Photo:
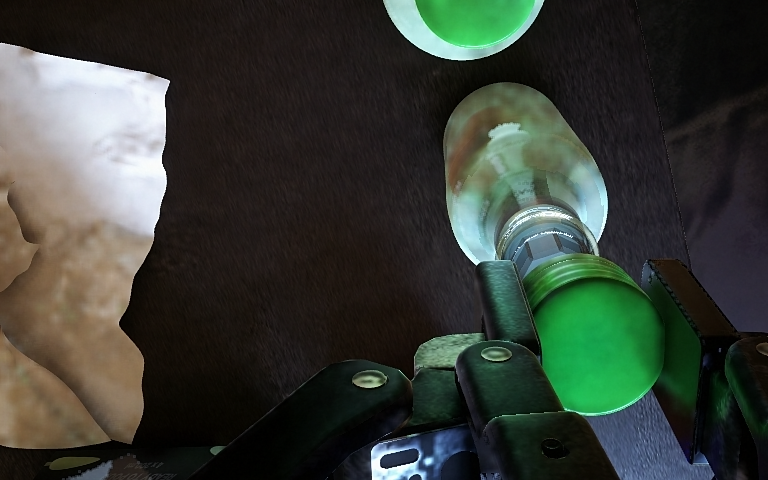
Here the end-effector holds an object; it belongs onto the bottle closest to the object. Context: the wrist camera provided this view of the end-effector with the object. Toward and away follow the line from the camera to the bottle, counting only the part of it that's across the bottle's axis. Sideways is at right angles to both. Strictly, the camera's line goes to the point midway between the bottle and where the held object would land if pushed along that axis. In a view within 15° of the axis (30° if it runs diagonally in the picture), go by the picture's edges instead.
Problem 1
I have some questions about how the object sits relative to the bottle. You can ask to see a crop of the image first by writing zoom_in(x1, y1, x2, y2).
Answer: zoom_in(400, 120, 710, 430)
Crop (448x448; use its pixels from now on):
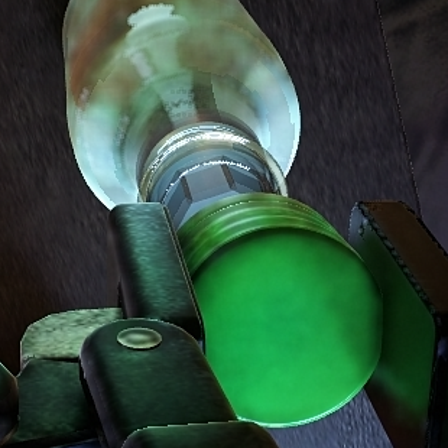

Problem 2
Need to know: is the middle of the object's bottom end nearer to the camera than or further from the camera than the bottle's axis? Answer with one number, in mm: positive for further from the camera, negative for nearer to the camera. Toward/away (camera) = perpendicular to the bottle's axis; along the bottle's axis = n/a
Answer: -6.9

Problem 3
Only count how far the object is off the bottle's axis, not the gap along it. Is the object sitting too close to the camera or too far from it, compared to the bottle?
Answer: Too close

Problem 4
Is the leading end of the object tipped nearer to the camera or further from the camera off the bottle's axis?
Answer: further

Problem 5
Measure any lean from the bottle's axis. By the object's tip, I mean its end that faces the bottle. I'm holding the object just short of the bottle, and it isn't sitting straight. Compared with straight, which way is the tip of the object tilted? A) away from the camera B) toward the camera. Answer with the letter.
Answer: A

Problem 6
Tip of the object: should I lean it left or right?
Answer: Right.

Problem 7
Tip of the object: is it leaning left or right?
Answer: Left.

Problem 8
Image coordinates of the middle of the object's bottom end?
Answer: [253, 286]

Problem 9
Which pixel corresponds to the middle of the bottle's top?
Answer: [227, 243]

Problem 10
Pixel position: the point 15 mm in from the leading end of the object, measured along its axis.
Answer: [276, 322]

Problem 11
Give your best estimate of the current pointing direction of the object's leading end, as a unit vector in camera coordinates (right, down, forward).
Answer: [0.03, -0.21, 0.98]

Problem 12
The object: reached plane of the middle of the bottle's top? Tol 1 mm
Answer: no

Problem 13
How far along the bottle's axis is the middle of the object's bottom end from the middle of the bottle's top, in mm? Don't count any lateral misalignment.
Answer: 32.7 mm

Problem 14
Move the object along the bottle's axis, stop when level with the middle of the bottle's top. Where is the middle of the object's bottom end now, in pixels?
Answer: [221, 202]

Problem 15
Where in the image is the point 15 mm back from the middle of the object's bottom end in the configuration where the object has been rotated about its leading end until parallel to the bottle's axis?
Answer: [272, 335]
